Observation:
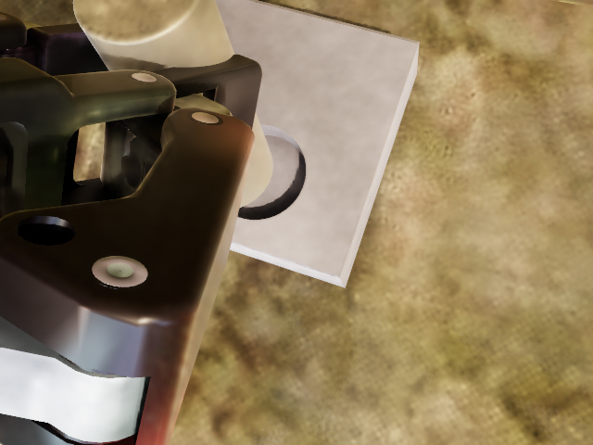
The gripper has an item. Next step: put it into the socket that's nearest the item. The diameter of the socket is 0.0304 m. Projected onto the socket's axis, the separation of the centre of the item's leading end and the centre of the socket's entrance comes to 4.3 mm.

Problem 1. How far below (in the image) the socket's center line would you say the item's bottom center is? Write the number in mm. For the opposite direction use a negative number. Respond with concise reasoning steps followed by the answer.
Bottom at [228, 170], socket at [256, 171]
Gap along the axis ≈ 4.3 mm
Pushed straight in, it lands at [231, 174]
Its miss has a component of 1.6 px down in the image
Scale that way ≈ 3.16 px/mm
Offset = 1.6 / 3.16 = 0.5 mm
Answer: 0.5
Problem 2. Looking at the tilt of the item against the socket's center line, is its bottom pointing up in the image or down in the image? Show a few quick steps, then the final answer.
Bottom at [228, 170]
50 mm back along its center line: [178, 70]
If it were straight, that would be at [179, 109]
The difference has a component of 41.3 px up in the image
At about 4.03 px/mm, that's 41.3 / 4.03 = 10.2 mm
Its upper end leans asin(10.2 / 50) = 12° that way, so its bottom points down in the image
Answer: Down
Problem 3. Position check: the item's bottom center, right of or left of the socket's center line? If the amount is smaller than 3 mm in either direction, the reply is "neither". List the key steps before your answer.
Bottom at [228, 170], socket at [256, 171]
Gap along the axis ≈ 4.3 mm
Pushed straight in, it lands at [231, 174]
Its miss has a component of 24.9 px left
Scale that way ≈ 3.22 px/mm
Offset = 24.9 / 3.22 = 7.7 mm
Answer: Left
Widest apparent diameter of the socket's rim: 99 px
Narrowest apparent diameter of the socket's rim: 94 px
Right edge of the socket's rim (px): [306, 169]
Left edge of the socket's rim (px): [207, 173]
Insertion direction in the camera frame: [0.13, 0.21, 0.97]
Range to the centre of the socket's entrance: 21.5 cm
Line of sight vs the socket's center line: 19 degrees
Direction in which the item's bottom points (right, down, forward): [0.15, 0.40, 0.90]
